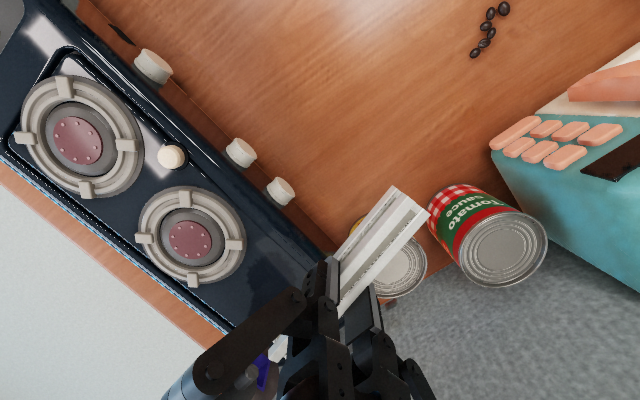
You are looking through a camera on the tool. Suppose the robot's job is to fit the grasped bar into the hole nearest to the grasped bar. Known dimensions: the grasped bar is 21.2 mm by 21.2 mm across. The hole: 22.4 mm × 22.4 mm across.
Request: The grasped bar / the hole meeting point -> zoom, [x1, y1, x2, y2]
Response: [200, 290, 310, 400]
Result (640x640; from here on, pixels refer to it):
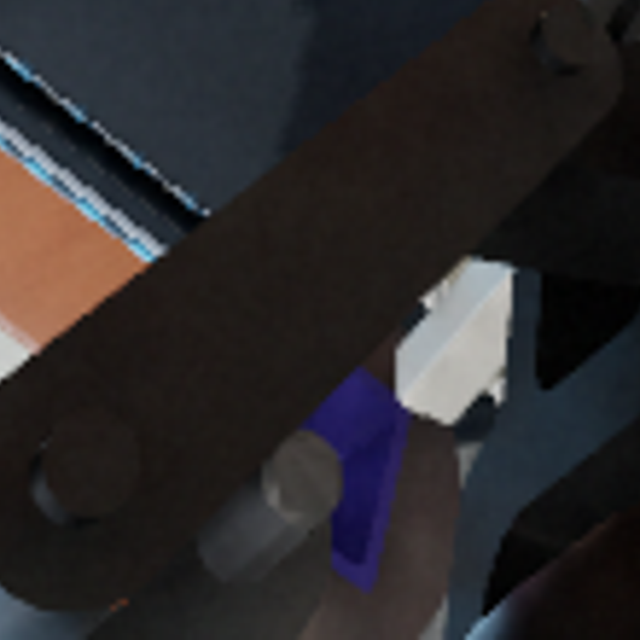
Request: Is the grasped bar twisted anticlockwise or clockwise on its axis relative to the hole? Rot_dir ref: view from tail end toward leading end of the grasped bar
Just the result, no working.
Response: Anticlockwise
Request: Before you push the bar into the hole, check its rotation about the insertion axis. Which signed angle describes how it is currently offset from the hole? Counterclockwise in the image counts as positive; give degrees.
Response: +11°
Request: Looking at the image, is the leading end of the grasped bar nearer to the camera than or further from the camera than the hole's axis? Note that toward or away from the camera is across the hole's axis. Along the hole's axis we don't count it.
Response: Nearer
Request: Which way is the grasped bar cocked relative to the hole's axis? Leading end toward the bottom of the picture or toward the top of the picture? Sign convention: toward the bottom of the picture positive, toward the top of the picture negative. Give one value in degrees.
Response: 11
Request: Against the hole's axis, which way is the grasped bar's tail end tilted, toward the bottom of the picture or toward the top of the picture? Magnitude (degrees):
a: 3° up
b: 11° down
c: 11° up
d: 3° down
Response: c
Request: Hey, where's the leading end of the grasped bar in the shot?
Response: x=471, y=354
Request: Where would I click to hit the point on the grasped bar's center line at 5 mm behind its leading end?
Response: x=496, y=325
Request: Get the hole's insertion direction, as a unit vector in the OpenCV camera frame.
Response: [-0.73, 0.64, 0.23]
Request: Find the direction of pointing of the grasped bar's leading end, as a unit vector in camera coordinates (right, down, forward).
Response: [-0.61, 0.77, 0.17]
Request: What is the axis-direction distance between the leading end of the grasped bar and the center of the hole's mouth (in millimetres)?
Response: 32.1 mm
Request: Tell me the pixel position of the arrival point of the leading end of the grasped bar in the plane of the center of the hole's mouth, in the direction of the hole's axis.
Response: x=287, y=491
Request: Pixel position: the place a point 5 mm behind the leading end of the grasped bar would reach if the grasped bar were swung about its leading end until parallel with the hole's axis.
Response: x=501, y=332
